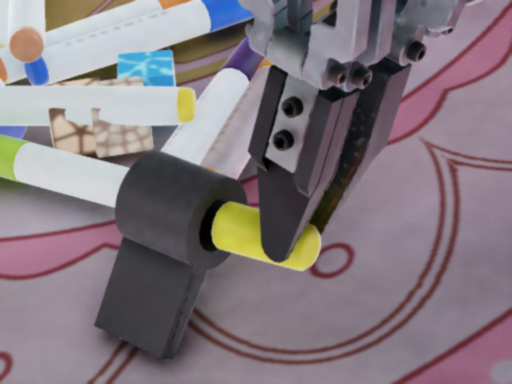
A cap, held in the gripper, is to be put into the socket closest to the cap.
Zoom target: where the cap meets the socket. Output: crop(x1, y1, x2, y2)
crop(160, 140, 340, 320)
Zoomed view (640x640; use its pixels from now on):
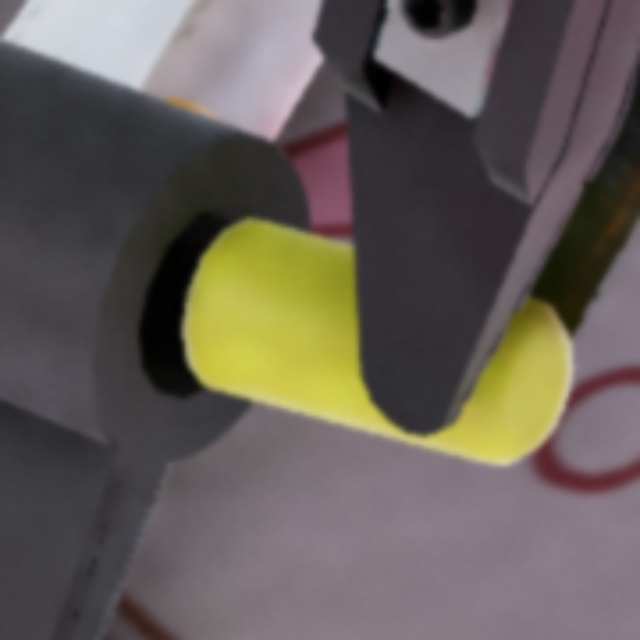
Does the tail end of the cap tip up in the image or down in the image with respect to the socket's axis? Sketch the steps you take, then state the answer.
Leading end at (236, 304)
20 mm back along its center line: (440, 360)
If it were straight, that would be at (433, 383)
The difference has a component of 23.5 px up in the image
At about 12.75 px/mm, that's 23.5 / 12.75 = 1.8 mm
Its tail end leans asin(1.8 / 20) = 5° that way, so its leading end points down in the image
Final answer: Up
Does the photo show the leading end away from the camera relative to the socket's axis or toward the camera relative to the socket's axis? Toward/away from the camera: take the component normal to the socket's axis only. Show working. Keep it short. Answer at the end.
Leading end at (236, 304), socket at (204, 301)
Gap along the axis ≈ 5.9 mm
Pushed straight in, it lands at (180, 281)
Its miss has a component of 30.3 px toward the camera
Scale that way ≈ 6.9 px/mm
Offset = 30.3 / 6.9 = 4.4 mm
Final answer: Toward
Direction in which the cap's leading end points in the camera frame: [-0.81, -0.21, 0.55]
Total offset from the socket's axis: 4.4 mm
